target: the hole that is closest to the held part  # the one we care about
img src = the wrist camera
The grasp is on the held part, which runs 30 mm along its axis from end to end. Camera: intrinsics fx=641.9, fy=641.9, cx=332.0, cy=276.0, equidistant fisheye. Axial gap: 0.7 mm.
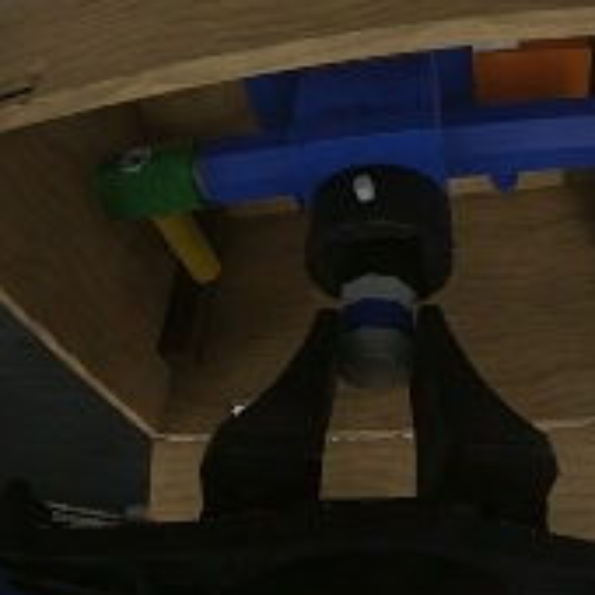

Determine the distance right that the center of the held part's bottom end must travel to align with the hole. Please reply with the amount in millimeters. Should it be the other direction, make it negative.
0

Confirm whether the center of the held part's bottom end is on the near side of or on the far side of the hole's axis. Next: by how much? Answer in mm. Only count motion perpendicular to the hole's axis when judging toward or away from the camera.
Far side, 11 mm

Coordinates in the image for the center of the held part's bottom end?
(377, 291)

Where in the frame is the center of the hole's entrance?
(378, 270)

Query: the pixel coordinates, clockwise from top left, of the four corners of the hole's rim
(321, 243), (419, 234), (430, 294), (343, 301)

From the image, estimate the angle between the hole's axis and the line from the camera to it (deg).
54°

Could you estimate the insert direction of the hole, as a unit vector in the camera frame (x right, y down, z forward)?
[0.06, -0.81, 0.58]

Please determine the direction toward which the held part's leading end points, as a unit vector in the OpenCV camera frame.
[0.06, -0.81, 0.59]

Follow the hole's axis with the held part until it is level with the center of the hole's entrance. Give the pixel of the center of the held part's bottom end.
(377, 289)
